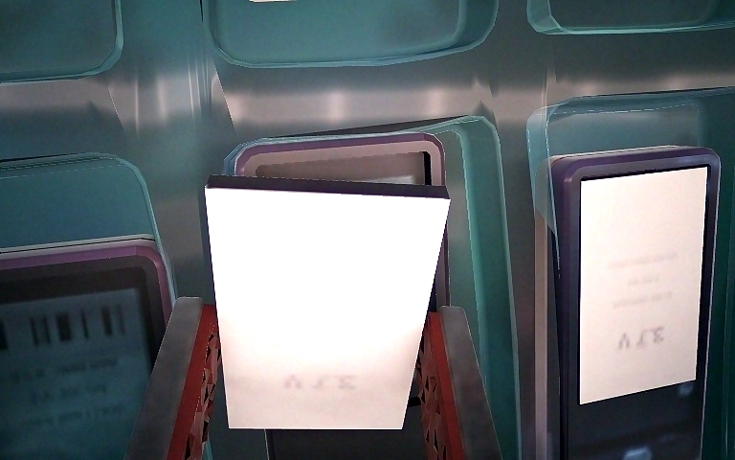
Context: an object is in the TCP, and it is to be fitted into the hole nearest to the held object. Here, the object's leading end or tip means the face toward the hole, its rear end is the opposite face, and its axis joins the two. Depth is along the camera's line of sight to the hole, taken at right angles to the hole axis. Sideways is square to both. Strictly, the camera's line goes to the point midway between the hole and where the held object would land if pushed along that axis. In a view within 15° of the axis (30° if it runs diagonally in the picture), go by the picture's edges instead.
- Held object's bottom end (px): [322, 316]
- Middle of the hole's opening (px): [355, 293]
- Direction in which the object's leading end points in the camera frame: [-0.05, -0.59, 0.80]
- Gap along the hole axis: 21 mm
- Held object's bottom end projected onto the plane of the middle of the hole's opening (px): [308, 287]

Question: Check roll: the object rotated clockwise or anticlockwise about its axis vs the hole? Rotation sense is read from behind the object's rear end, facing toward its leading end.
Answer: Clockwise

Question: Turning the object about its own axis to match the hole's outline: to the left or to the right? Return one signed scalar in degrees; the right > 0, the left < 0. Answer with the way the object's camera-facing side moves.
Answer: -5

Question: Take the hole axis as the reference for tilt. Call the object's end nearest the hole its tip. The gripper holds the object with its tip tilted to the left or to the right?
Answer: The tip is tilted to the right.

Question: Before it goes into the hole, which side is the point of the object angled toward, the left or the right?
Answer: It's angled toward the right.

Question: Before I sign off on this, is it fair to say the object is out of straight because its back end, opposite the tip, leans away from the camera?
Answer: Yes

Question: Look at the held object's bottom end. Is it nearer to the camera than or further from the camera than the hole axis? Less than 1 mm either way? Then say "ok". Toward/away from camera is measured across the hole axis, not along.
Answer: Nearer

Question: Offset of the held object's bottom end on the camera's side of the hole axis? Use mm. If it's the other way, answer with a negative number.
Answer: +8
